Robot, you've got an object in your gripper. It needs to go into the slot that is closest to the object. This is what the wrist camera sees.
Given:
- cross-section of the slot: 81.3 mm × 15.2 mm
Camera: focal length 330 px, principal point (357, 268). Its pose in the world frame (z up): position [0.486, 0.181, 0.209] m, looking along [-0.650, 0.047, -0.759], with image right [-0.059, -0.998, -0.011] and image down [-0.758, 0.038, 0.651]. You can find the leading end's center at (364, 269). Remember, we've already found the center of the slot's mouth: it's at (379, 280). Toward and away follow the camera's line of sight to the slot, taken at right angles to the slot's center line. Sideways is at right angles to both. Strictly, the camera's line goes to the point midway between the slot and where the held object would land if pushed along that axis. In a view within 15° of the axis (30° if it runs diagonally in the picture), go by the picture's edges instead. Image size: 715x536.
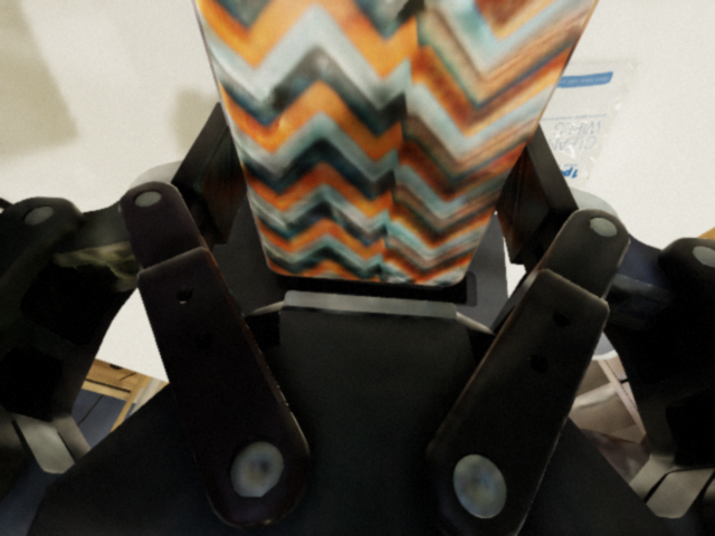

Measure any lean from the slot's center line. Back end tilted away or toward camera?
away
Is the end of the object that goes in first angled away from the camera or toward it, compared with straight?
toward
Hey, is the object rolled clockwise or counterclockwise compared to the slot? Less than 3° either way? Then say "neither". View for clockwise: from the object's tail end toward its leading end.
neither
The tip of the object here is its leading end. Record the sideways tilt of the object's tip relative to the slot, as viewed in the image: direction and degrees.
Right, 10°
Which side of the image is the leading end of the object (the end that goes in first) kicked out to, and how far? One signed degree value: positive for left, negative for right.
-10°
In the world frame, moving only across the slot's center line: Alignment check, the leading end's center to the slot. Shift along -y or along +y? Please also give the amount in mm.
-y, 8 mm
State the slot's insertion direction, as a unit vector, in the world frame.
[-0.85, 0.15, -0.51]
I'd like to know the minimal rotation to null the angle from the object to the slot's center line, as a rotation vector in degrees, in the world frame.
[-1, -19, -4]
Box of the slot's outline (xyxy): [287, 255, 467, 304]
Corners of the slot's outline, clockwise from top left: (292, 255), (466, 272), (467, 304), (287, 287)
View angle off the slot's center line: 19°
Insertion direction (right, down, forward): [-0.09, 0.32, 0.94]
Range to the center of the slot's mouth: 15.1 cm
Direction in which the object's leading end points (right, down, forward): [-0.04, 0.61, 0.79]
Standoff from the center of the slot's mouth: 7 mm
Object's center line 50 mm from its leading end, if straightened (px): (383, 215)
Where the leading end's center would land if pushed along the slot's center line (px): (362, 273)
